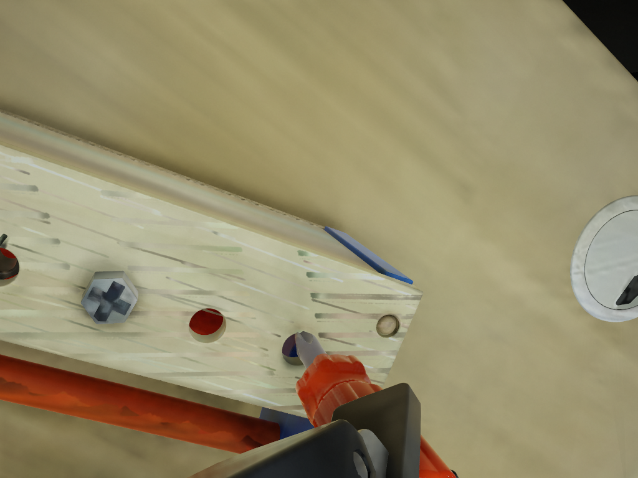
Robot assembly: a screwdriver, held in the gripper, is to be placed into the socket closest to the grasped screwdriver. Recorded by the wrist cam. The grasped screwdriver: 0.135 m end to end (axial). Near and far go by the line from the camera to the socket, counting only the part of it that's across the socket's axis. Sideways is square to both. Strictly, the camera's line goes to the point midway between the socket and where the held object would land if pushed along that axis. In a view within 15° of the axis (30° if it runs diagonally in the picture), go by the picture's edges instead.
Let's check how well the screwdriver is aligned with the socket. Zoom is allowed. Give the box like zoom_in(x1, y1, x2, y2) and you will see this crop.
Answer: zoom_in(250, 260, 360, 370)
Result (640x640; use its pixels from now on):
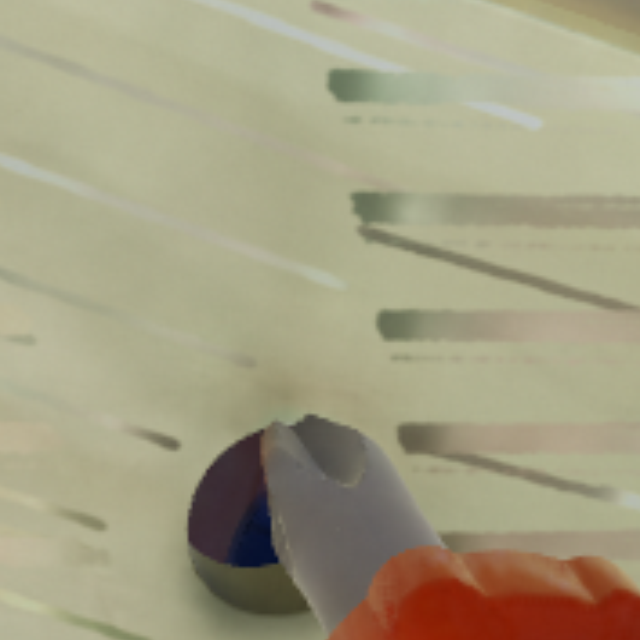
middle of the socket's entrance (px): (286, 521)
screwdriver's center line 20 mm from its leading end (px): (352, 537)
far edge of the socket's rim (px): (333, 598)
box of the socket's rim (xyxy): [188, 425, 382, 616]
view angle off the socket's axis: 27°
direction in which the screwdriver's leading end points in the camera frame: [-0.22, -0.16, 0.96]
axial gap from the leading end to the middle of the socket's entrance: 2.8 mm
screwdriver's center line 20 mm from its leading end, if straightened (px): (363, 555)
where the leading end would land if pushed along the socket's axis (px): (284, 430)

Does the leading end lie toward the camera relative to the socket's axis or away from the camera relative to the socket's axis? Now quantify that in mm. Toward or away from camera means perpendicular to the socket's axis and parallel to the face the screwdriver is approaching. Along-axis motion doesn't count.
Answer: 6.2 mm toward

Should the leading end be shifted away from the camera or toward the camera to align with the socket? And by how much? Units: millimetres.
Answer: 6.2 mm away

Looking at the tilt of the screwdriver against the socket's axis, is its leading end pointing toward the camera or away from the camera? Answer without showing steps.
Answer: away

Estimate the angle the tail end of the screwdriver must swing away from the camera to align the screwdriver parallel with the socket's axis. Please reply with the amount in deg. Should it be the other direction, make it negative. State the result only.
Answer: 4
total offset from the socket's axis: 7.1 mm
